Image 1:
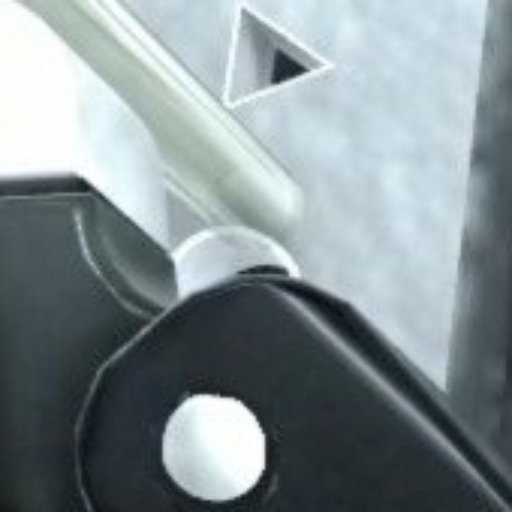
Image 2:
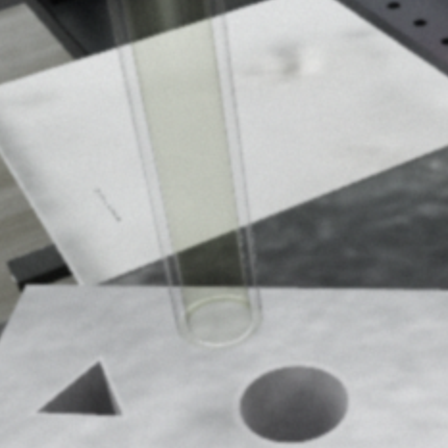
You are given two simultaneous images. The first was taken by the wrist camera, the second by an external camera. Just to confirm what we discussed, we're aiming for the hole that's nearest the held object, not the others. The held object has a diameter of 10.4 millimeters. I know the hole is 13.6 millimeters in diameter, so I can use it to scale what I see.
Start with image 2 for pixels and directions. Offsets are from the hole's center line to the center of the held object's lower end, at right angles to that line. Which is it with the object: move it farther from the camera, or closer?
Move it closer to the camera, 5.5 mm.
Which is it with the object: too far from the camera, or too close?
Too far from the camera, 5.5 mm.
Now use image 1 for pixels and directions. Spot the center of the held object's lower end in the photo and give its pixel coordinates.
(253, 204)
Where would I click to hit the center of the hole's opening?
(231, 295)
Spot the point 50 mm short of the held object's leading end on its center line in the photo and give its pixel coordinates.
(124, 85)
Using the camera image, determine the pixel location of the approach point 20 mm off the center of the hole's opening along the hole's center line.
(184, 260)
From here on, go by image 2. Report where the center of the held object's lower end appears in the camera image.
(220, 323)
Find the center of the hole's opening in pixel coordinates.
(293, 403)
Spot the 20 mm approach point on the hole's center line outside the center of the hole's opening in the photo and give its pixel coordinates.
(280, 271)
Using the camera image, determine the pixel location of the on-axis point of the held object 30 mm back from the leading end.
(179, 82)
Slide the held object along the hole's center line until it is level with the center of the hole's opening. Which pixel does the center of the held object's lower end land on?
(229, 381)
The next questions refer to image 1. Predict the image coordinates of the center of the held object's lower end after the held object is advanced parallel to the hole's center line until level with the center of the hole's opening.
(273, 222)
